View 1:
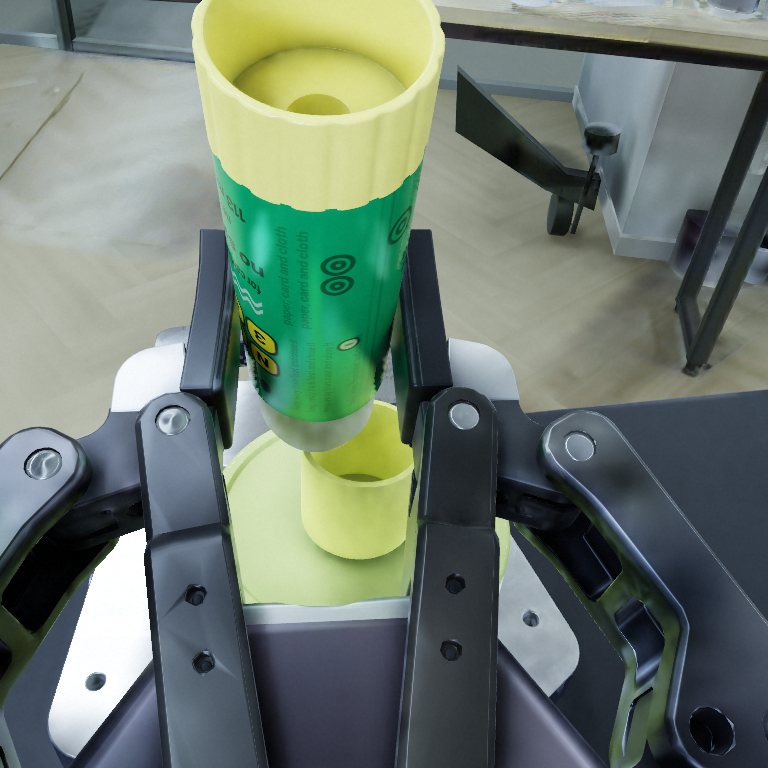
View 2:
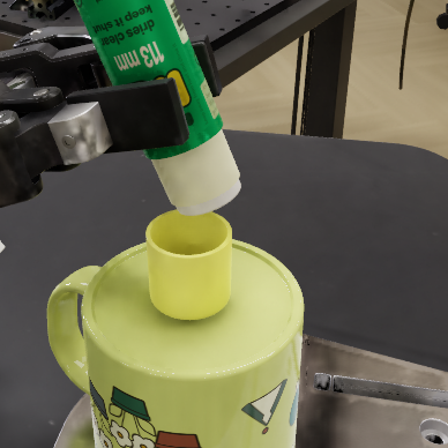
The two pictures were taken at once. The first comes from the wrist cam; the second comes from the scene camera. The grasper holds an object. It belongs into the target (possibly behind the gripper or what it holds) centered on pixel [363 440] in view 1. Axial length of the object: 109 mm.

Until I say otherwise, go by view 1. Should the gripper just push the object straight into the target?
Not yet. Swing the object's upper end 23 degrees to the far side, pivoting on its lower end. Move the object 11.9 mm right and 3.2 mm to the near side. Then slide it straight in.
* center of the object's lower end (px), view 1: (316, 405)
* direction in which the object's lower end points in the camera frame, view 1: [-0.08, 0.43, 0.90]
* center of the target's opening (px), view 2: (188, 231)
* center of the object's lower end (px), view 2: (209, 198)
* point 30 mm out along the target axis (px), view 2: (186, 158)
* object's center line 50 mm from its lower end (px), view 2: (155, 72)
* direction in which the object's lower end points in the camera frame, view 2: [0.37, 0.85, 0.38]
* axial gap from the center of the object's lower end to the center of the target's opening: 7.9 mm
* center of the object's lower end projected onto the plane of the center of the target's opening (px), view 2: (209, 216)
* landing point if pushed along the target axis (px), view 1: (316, 428)
